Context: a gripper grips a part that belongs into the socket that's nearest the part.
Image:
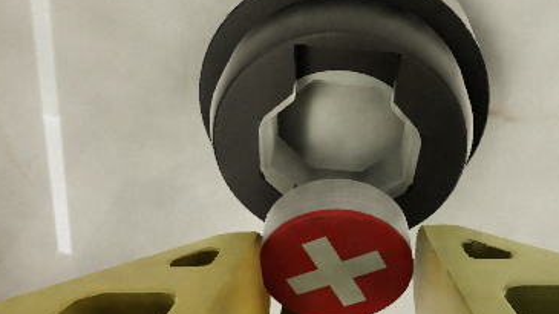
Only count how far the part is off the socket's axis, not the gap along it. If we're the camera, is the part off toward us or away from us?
away from us

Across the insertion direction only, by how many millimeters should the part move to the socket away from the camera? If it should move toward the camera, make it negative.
-8.2 mm

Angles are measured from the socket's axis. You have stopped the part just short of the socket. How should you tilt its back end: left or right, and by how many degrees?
Left, 3°

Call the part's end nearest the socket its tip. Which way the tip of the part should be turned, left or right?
It should be turned to the right.

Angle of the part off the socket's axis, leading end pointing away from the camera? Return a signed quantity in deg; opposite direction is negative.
2

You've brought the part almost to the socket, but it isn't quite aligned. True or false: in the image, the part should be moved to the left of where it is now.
True

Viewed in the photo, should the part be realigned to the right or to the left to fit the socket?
Left
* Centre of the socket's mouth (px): (338, 147)
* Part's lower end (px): (335, 234)
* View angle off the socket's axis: 34 deg
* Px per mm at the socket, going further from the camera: 5.2
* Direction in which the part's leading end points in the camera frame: [0.02, -0.62, 0.78]

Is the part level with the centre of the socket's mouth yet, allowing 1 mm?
No
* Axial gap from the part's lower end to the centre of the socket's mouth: 11.6 mm
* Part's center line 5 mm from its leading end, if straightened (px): (333, 258)
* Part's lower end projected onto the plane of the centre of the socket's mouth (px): (339, 187)
